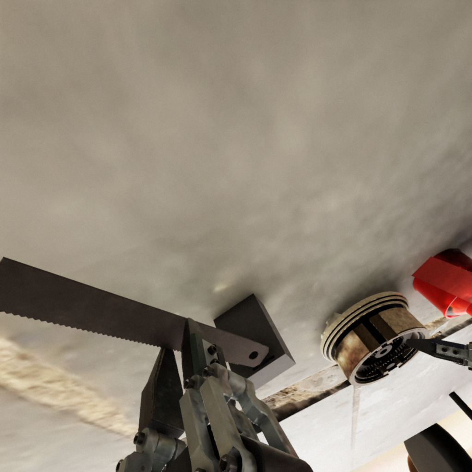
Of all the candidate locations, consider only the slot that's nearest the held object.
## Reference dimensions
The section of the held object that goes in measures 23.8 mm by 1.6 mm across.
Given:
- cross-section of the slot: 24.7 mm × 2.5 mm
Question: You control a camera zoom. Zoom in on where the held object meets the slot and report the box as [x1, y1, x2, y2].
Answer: [220, 310, 330, 420]
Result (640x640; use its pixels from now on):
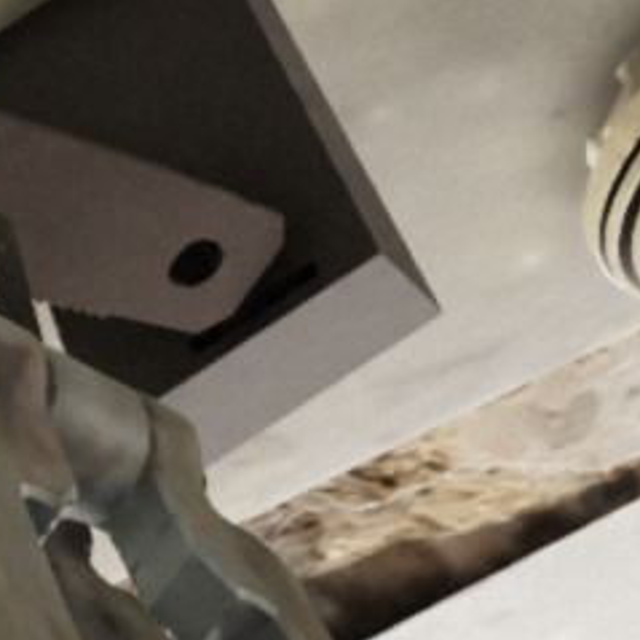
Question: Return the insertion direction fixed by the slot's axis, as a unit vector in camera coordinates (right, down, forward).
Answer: [0.46, 0.60, 0.65]
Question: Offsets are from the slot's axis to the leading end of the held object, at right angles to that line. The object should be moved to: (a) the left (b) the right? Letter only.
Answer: a
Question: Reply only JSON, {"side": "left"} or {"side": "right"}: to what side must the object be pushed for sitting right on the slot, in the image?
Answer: {"side": "left"}
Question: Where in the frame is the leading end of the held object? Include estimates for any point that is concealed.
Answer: (254, 276)
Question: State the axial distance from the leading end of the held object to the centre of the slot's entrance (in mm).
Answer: 4.7
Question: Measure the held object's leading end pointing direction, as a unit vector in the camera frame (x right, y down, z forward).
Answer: [0.61, 0.43, 0.66]
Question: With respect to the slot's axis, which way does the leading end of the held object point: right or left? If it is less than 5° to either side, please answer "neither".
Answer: Right
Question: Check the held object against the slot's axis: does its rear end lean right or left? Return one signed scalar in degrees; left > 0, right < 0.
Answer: 10
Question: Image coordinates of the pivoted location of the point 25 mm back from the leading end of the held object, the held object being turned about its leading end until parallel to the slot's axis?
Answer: (187, 222)
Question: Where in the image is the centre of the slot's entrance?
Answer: (252, 308)
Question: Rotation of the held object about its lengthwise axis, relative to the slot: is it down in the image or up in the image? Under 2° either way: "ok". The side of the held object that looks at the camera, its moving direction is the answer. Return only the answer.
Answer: Up
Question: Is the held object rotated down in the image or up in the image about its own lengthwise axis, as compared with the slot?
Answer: Up
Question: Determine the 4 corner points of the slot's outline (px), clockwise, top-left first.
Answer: (186, 343), (312, 260), (319, 274), (192, 357)
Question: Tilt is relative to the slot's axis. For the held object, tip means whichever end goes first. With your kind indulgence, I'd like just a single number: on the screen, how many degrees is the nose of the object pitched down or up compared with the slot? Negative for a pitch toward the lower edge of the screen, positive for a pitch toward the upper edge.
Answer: +8°
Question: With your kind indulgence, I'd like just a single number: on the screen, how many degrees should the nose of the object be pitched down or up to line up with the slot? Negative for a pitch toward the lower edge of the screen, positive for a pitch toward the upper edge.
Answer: -8°
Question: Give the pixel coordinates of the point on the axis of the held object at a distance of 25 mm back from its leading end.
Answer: (163, 251)
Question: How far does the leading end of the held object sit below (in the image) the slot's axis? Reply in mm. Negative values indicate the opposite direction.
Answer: -3.2
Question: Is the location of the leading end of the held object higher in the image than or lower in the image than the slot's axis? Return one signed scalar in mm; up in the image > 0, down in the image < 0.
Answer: 3.2
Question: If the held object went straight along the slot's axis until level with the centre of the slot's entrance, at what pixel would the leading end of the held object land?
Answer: (265, 285)
